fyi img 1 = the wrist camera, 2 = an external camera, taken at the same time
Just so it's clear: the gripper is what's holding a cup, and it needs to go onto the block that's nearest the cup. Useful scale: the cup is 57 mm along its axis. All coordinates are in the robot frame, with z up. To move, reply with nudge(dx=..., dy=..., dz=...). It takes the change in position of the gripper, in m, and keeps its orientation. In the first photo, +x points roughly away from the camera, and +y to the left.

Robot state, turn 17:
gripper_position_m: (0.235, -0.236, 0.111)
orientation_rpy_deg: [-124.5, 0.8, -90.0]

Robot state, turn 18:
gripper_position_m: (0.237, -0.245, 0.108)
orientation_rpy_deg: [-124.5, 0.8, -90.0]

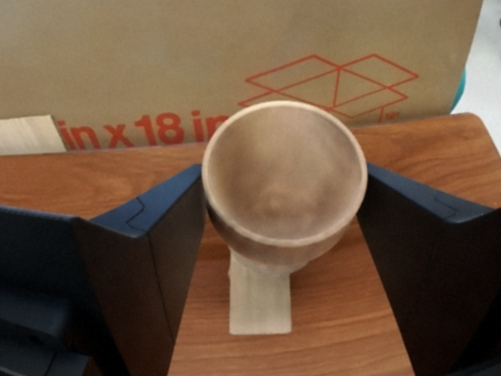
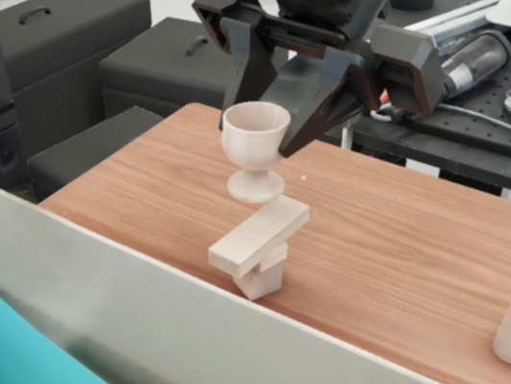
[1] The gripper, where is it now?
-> (0.237, -0.245, 0.108)
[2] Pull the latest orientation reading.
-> [-124.5, 0.8, -90.0]
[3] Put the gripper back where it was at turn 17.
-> nudge(dx=-0.002, dy=0.009, dz=0.003)
